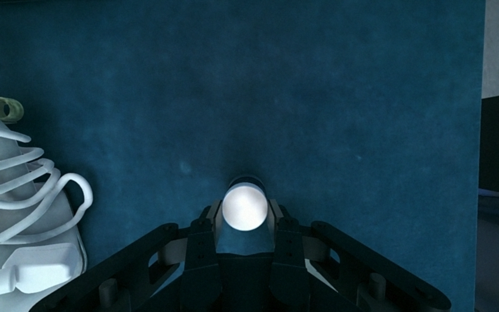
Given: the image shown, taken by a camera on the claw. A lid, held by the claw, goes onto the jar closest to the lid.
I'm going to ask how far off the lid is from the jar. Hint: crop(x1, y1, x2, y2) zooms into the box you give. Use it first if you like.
crop(200, 170, 300, 270)
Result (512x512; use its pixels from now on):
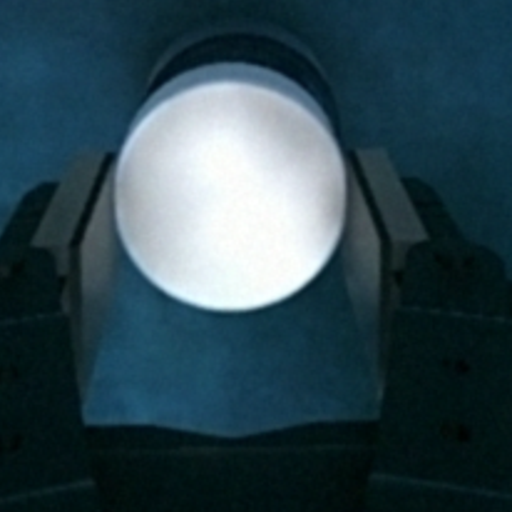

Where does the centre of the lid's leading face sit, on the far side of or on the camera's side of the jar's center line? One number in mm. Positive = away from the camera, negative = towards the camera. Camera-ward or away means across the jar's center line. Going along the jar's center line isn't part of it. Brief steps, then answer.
Leading end at (231,171), jar at (240,153)
Gap along the axis ≈ 8.9 mm
Pushed straight on, it lands at (230,155)
Its miss has a component of 1.6 px away from the camera
Scale that way ≈ 5.12 px/mm
Offset = 1.6 / 5.12 = 0.3 mm
So: 0.3
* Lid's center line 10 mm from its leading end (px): (231,192)
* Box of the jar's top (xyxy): [146, 60, 333, 243]
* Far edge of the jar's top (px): (244,245)
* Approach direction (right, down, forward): [-0.04, -0.08, 1.00]
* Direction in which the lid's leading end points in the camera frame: [-0.02, -0.08, 1.00]
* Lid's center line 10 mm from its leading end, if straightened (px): (231,192)
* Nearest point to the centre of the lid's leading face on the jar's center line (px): (241,169)
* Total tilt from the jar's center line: 1 deg
